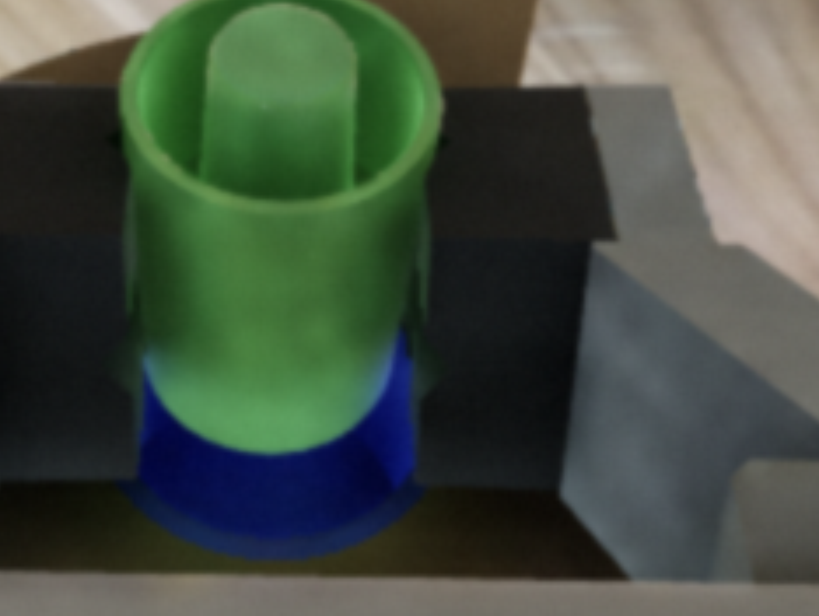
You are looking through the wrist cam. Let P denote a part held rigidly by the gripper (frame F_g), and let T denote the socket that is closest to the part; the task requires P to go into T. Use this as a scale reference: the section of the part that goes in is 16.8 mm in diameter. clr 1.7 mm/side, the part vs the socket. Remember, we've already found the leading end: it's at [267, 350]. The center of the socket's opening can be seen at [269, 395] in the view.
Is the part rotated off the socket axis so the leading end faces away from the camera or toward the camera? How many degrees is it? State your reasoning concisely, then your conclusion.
If it were straight, the part would be seen about 34° from end-on
It's seen about 36° from end-on
Its rear end leans 36 - 34 = 2° away from the camera, so its leading end points toward the camera
Answer: 2 degrees toward
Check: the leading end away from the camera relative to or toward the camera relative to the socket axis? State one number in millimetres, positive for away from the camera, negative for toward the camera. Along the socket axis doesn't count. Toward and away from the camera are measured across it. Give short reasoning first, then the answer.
Leading end at [267, 350], socket at [269, 395]
Gap along the axis ≈ 1.4 mm
Pushed straight in, it lands at [266, 362]
Its miss has a component of 32.5 px away from the camera
Scale that way ≈ 13.26 px/mm
Offset = 32.5 / 13.26 = 2.5 mm
Answer: 2.5
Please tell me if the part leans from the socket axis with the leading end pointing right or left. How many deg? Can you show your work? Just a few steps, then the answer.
Leading end at [267, 350]
20 mm back along its center line: [278, 139]
If it were straight, that would be at [285, 148]
The difference has a component of 8.3 px left
At about 18.13 px/mm, that's 8.3 / 18.13 = 0.5 mm
Its rear end leans asin(0.5 / 20) = 1° that way, so its leading end points right
Answer: 1 degree right
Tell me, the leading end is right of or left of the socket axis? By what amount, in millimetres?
0.4 mm left
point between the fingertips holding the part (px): [278, 163]
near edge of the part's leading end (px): [257, 455]
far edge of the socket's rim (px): [281, 266]
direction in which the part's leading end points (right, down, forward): [0.00, 0.64, 0.77]
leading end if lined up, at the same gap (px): [270, 383]
